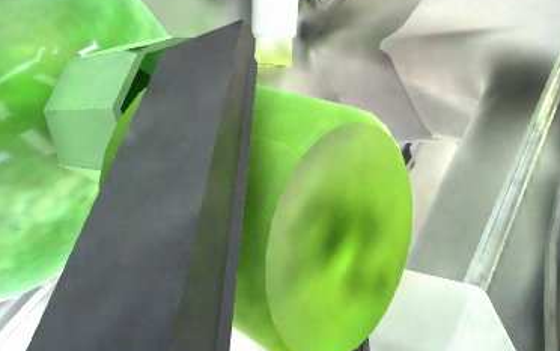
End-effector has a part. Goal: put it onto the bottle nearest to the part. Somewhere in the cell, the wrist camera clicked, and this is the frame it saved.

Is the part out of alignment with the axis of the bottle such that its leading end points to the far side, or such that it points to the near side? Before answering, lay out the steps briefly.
If it were straight, the part would be seen about 37° from end-on
It's seen about 40° from end-on
Its tail end leans 40 - 37 = 3° to the far side, so its leading end points to the near side
Answer: Near side
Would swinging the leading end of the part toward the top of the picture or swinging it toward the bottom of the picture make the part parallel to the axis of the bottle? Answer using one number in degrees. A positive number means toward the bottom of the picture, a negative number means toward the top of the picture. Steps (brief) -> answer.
Leading end at [194, 173]
30 mm back along its center line: [334, 215]
If it were straight, that would be at [330, 190]
The difference has a component of 25.2 px toward the bottom of the picture
At about 7.75 px/mm, that's 25.2 / 7.75 = 3.3 mm
Its tail end leans asin(3.3 / 30) = 6° that way, so its leading end points toward the top of the picture
Answer: 6
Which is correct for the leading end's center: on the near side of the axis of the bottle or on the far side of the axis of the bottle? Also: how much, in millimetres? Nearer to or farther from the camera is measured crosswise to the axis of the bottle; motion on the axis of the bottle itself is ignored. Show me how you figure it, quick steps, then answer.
Leading end at [194, 173], bottle at [189, 114]
Gap along the axis ≈ 7.4 mm
Pushed straight on, it lands at [169, 170]
Its miss has a component of 15.3 px to the near side
Scale that way ≈ 4.55 px/mm
Offset = 15.3 / 4.55 = 3.4 mm
Answer: Near side, 3.4 mm
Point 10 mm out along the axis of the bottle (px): [223, 114]
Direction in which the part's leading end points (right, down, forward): [-0.70, -0.07, 0.71]
